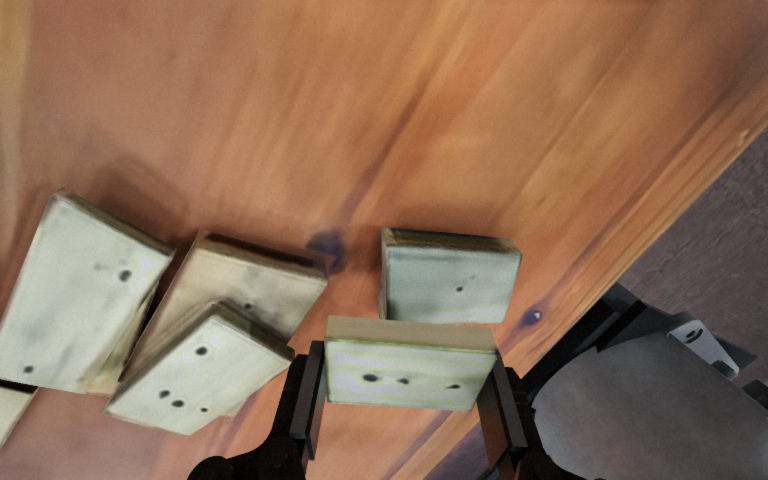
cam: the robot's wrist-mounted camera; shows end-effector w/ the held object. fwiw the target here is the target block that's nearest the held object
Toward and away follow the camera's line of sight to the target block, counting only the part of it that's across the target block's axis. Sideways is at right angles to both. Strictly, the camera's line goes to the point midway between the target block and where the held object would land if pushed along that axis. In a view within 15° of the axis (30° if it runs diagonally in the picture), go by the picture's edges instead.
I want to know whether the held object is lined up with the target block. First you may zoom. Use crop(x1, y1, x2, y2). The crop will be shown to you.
crop(180, 70, 590, 480)
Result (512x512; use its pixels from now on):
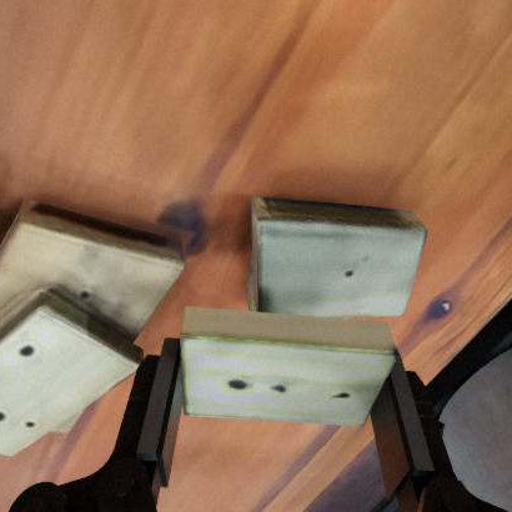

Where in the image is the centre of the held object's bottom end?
(279, 356)

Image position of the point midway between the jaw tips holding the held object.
(279, 361)

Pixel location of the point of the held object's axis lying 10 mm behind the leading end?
(279, 383)

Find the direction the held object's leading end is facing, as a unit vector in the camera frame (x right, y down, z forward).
[0.03, -0.61, 0.80]

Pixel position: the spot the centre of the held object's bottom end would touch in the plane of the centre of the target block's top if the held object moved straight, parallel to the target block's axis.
(264, 308)

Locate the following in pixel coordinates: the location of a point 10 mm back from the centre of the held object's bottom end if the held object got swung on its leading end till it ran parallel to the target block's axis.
(286, 381)

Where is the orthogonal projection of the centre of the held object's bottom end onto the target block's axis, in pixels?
(366, 316)

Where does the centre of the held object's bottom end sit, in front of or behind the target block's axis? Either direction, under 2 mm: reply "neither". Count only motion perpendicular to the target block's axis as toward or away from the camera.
neither

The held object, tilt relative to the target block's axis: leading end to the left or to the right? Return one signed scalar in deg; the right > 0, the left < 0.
15

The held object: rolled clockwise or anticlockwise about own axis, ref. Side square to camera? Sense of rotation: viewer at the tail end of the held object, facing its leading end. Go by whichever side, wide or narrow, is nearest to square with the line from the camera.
Clockwise
